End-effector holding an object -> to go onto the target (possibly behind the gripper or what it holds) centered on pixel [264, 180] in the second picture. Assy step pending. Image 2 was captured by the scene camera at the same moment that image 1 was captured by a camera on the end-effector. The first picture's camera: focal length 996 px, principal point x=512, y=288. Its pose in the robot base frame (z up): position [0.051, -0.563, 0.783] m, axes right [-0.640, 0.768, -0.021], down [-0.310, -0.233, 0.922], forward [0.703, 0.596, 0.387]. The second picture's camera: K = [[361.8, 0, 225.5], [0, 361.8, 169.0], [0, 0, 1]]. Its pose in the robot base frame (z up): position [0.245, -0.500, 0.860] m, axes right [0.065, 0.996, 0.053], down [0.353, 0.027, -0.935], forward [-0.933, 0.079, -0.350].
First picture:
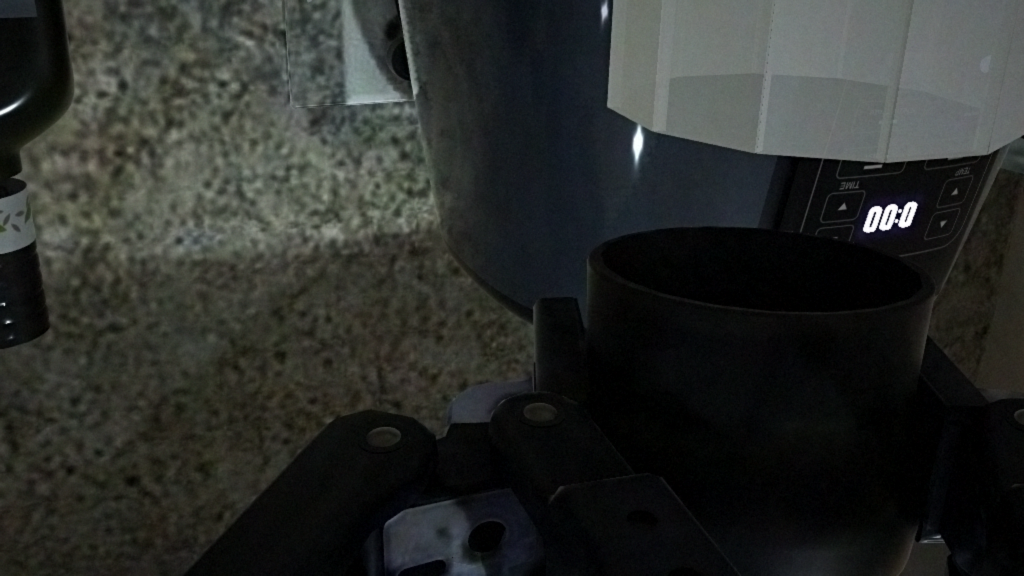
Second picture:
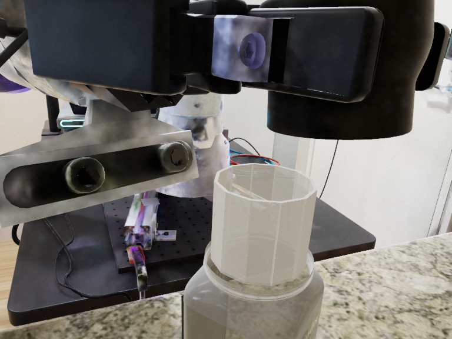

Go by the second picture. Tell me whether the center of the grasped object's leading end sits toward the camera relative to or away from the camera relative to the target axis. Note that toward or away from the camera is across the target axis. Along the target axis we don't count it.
Toward
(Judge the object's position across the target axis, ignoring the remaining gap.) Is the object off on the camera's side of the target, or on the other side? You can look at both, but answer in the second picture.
the camera's side
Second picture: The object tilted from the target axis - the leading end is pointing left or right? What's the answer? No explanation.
Right
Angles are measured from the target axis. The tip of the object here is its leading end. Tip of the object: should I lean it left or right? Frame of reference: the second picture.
Left.
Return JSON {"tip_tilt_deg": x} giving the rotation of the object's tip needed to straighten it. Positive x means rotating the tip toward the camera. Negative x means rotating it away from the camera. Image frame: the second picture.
{"tip_tilt_deg": -3}
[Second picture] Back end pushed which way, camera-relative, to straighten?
Toward the camera.
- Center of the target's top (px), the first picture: x=804, y=108
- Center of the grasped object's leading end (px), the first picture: x=756, y=262
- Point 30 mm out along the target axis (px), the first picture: x=769, y=363
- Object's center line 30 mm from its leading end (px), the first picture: x=738, y=458
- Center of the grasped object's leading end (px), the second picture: x=335, y=127
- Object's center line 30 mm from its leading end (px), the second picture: x=342, y=32
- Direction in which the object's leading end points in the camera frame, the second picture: [0.01, 0.96, 0.28]
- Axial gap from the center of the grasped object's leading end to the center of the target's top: 27 mm
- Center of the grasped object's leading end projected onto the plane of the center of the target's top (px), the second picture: x=323, y=199
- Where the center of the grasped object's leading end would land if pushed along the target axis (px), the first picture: x=781, y=65
